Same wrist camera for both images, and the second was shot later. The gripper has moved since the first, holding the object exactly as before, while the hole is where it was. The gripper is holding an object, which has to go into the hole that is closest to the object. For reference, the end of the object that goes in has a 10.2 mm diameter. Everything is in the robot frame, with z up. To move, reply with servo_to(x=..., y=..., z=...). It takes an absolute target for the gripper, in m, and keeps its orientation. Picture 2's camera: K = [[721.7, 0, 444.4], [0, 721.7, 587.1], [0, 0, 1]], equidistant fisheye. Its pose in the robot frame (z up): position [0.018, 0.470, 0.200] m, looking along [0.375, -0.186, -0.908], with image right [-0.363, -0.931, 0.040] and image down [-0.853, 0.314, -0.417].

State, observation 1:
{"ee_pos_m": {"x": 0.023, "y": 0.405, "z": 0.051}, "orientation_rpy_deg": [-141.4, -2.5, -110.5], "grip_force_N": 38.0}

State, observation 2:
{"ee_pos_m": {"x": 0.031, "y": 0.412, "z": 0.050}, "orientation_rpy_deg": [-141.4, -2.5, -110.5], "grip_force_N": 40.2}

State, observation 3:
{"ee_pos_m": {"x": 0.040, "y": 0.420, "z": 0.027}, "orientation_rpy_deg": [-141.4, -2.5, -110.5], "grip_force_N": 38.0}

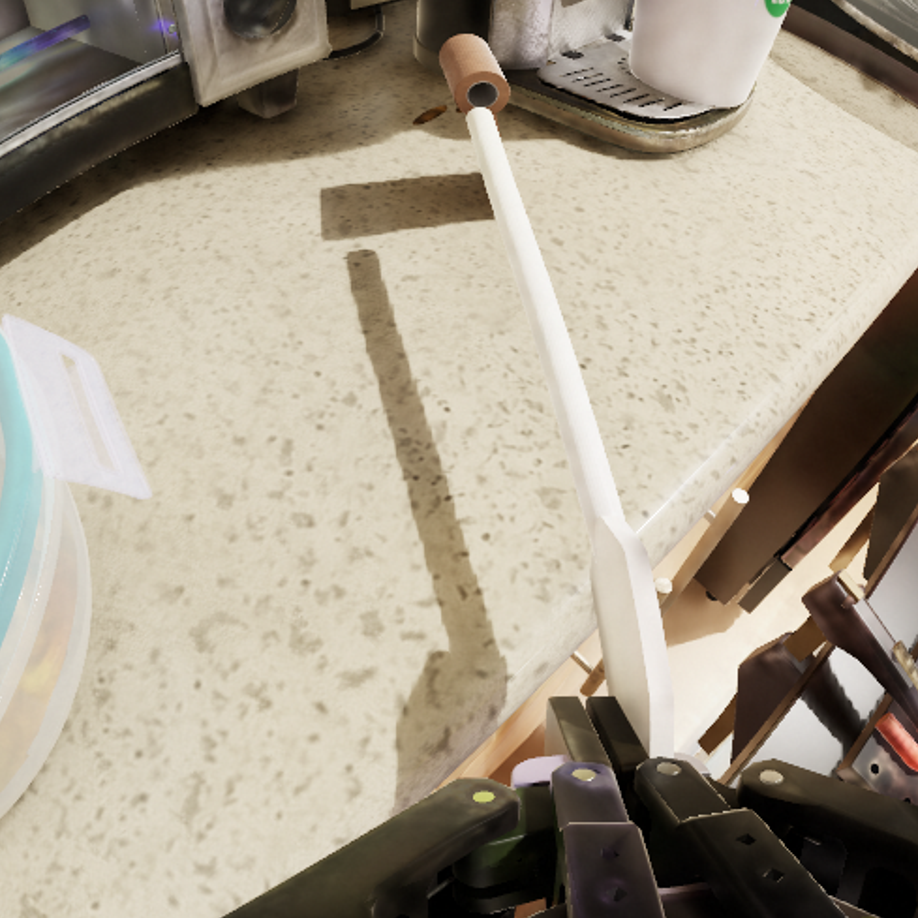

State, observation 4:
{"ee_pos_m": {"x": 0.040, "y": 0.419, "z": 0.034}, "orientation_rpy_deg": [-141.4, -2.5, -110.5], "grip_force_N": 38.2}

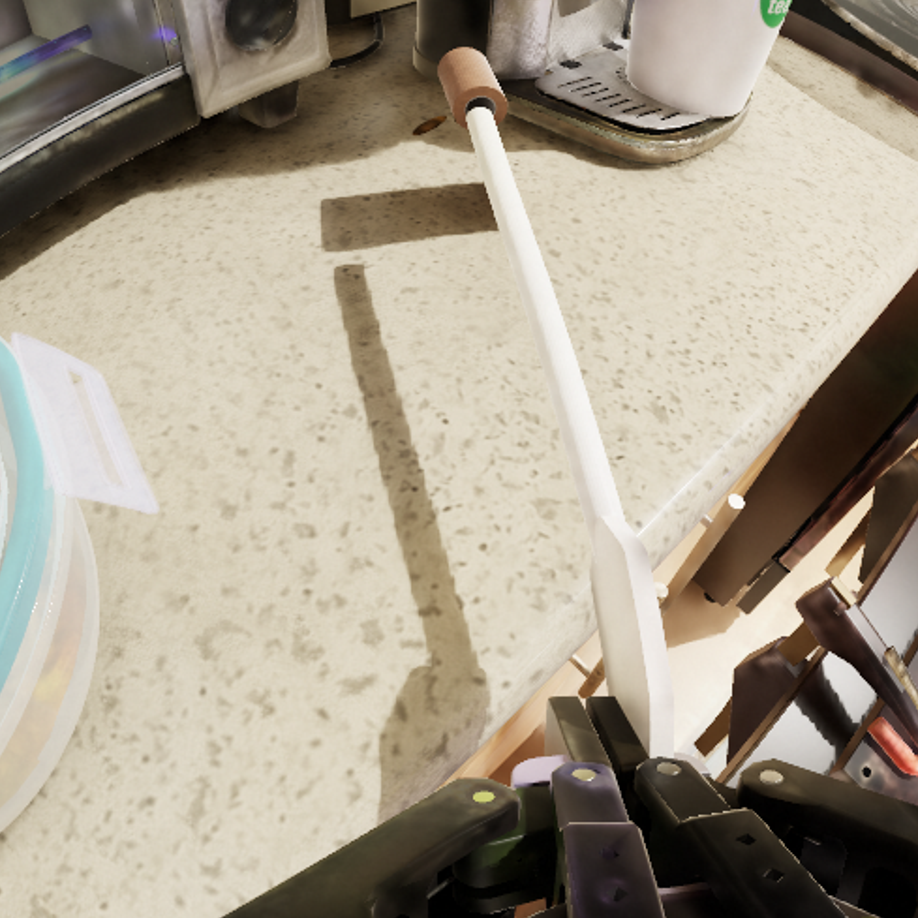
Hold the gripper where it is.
servo_to(x=0.040, y=0.419, z=0.034)
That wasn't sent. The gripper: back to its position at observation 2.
servo_to(x=0.031, y=0.412, z=0.050)
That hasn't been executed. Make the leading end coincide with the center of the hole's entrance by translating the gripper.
servo_to(x=0.049, y=0.414, z=0.032)
